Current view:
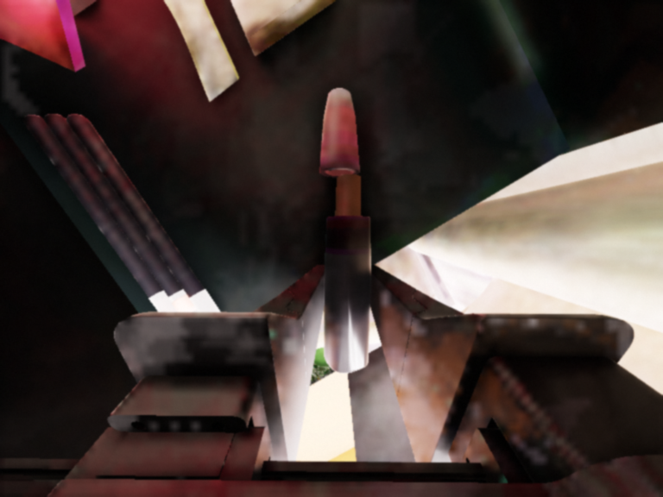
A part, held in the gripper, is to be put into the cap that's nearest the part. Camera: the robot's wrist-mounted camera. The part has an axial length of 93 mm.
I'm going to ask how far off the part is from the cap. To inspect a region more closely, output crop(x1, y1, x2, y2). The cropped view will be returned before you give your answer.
crop(300, 160, 410, 270)
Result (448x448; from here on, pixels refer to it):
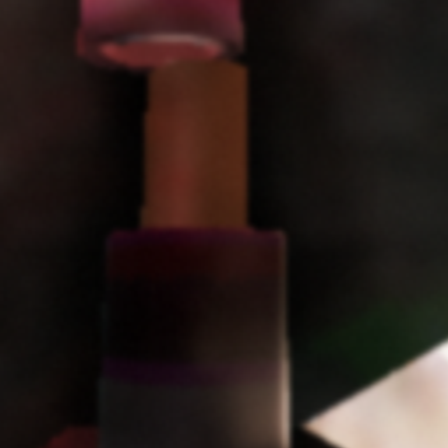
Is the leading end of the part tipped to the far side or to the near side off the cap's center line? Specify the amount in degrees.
far side, 1°
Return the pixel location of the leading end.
(197, 69)
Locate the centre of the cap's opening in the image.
(160, 54)
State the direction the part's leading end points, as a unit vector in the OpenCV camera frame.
[0.01, -1.00, -0.08]
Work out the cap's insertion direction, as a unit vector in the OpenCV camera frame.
[0.00, -1.00, -0.10]
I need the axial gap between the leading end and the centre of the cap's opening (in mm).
1.8 mm
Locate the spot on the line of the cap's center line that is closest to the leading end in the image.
(160, 70)
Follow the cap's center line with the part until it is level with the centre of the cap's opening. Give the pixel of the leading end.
(197, 54)
